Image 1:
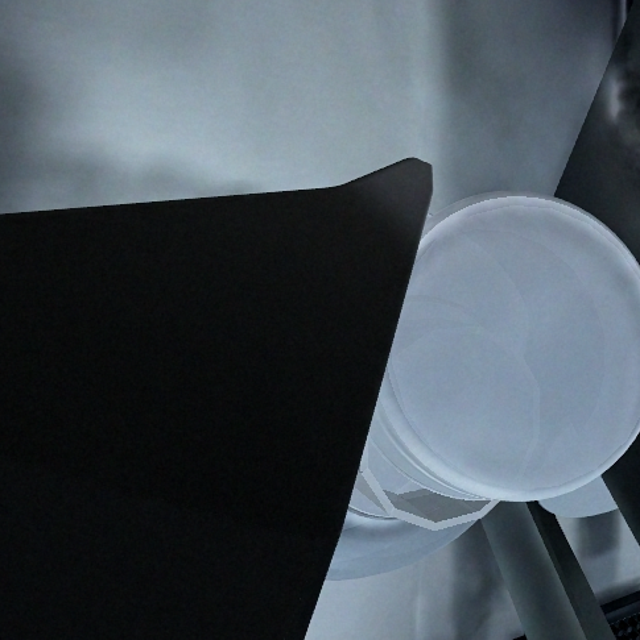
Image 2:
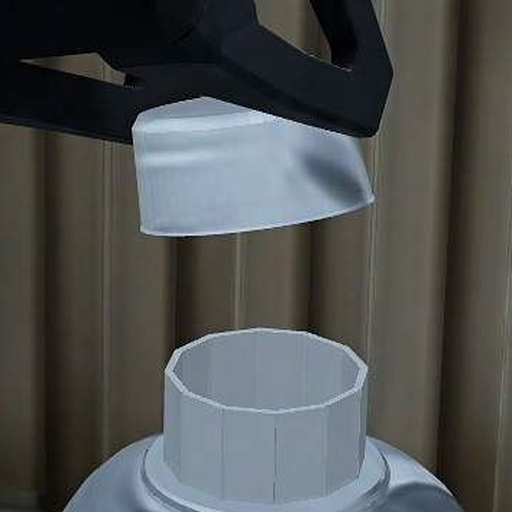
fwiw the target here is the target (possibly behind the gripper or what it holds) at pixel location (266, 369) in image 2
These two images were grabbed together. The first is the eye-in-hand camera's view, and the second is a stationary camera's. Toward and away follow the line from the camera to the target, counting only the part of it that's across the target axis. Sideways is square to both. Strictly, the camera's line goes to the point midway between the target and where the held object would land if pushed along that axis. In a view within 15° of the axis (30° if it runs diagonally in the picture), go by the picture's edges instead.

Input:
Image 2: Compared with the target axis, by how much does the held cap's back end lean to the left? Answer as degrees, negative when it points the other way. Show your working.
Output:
Leading end at (257, 213)
10 mm back along its center line: (250, 158)
If it were straight, that would be at (258, 161)
The difference has a component of 8.6 px to the left
At about 5.55 px/mm, that's 8.6 / 5.55 = 1.5 mm
Its back end leans asin(1.5 / 10) = 9° that way, so its leading end points to the right
Answer: 9
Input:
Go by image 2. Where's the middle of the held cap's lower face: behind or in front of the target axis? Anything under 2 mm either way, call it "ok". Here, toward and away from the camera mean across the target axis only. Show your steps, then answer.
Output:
Image 2: leading end at (257, 213), target at (266, 369)
Image 1: leading end at (492, 350), target at (457, 425)
Let g be the gap along the axis, d the offset away from image 2's camera, and s the offset to the right in image 2
s ≈ -2.3 mm
In image 2 it looks 28.2 mm out along the axis: 0.91 g + 0.42 d = 28.2
In image 1 it looks 0.1 mm out along the axis: 0.49 g - 0.56 d + 0.67 s = 0.1
Solving: g = 23.0 mm, d = 17.2 mm
Answer: Behind
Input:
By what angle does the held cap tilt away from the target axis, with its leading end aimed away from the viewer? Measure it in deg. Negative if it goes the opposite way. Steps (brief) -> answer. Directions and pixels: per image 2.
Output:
If it were straight, the held cap would be seen about 68° from end-on
It's seen about 82° from end-on
Its back end leans 82 - 68 = 14° away from the viewer, so its leading end points toward the viewer
Answer: -14
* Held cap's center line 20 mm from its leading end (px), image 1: (538, 338)
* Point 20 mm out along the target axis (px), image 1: (513, 451)
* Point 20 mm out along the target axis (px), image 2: (269, 266)
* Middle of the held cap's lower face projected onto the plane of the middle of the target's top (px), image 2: (254, 329)
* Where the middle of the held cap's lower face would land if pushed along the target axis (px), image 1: (429, 335)
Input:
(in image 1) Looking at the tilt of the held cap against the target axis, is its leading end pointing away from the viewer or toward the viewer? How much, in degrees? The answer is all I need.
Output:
Away, 15°
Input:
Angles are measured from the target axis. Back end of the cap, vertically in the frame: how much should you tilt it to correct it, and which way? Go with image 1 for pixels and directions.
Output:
6°, down
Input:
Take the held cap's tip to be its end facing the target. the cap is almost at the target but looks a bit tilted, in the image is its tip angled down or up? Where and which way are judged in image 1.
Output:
its tip is angled down.
